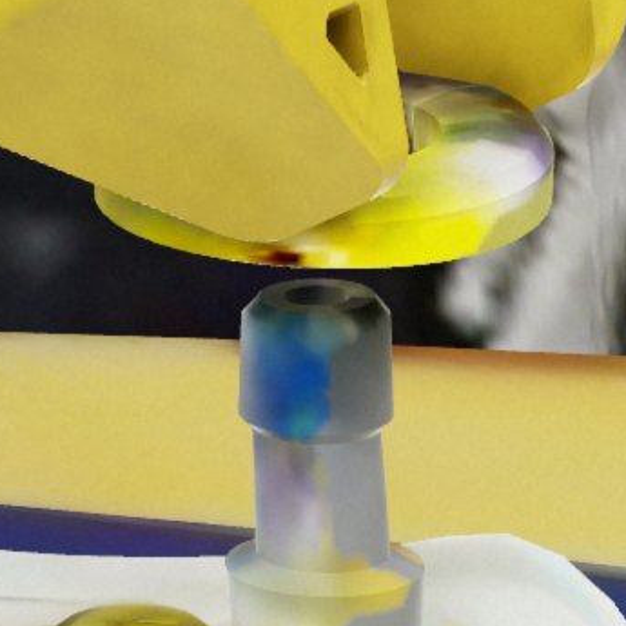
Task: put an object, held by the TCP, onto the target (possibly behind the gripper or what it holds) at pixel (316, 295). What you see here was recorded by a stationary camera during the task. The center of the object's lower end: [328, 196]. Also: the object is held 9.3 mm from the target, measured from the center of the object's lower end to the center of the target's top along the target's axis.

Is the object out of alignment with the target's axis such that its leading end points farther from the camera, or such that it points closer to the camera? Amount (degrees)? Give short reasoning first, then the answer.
If it were straight, the object would be seen about 73° from end-on
It's seen about 72° from end-on
Its rear end leans 73 - 72 = 1° closer to the camera, so its leading end points farther from the camera
Answer: farther, 1°

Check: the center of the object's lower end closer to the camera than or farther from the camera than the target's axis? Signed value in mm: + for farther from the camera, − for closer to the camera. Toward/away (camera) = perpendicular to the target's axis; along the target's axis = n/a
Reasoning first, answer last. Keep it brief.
Leading end at [328, 196], target at [316, 295]
Gap along the axis ≈ 9.3 mm
Pushed straight on, it lands at [328, 308]
Its miss has a component of 13.0 px closer to the camera
Scale that way ≈ 3.92 px/mm
Offset = 13.0 / 3.92 = 3.3 mm
Answer: -3.3

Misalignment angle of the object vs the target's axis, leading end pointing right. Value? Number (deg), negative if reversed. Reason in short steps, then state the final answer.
Leading end at [328, 196]
10 mm back along its center line: [330, 75]
If it were straight, that would be at [327, 74]
The difference has a component of 2.8 px right
At about 12.77 px/mm, that's 2.8 / 12.77 = 0.2 mm
Its rear end leans asin(0.2 / 10) = 1° that way, so its leading end points left
Answer: -1

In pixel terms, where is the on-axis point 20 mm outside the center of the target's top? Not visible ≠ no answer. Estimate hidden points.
[315, 54]

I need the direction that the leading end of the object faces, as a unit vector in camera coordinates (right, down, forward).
[-0.02, 0.96, 0.29]

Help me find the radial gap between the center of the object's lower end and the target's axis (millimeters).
3.4 mm
